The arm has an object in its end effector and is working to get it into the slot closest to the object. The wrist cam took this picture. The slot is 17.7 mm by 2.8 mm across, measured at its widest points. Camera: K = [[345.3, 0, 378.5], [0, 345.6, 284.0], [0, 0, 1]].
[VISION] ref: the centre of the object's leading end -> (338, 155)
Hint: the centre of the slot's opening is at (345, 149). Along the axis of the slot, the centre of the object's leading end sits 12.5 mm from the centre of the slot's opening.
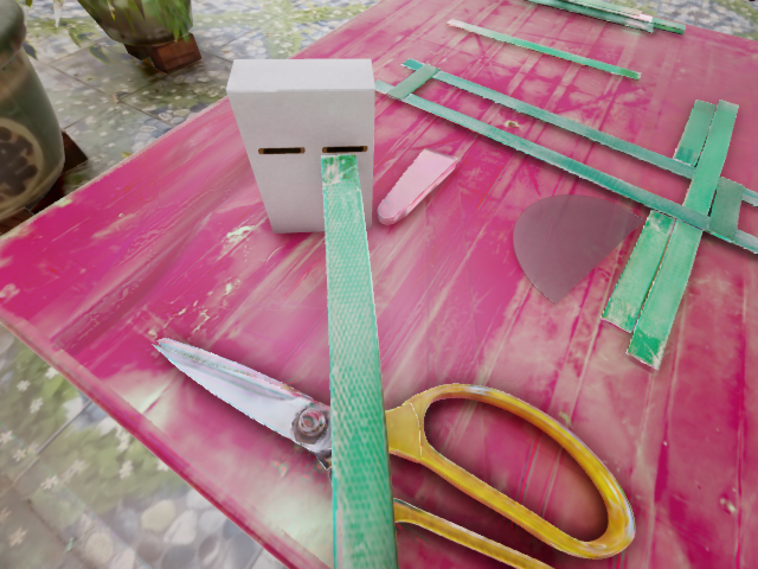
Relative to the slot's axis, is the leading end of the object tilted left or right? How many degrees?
0.7 deg left
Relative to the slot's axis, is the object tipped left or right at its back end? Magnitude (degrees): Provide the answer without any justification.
0.7 deg right
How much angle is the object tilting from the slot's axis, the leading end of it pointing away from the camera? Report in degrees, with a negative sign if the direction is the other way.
-2.8
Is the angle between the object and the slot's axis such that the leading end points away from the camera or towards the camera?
Towards
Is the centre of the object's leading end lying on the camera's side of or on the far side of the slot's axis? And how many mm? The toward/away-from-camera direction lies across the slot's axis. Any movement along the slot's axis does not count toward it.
5.9 mm to the camera's side
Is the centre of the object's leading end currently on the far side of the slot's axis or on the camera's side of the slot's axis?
Camera's side
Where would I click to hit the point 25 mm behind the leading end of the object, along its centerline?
(340, 198)
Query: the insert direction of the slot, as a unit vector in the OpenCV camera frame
[-0.09, -0.84, 0.53]
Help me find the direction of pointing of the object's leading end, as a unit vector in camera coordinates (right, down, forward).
[-0.09, -0.87, 0.49]
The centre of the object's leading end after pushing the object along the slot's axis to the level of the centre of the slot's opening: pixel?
(338, 138)
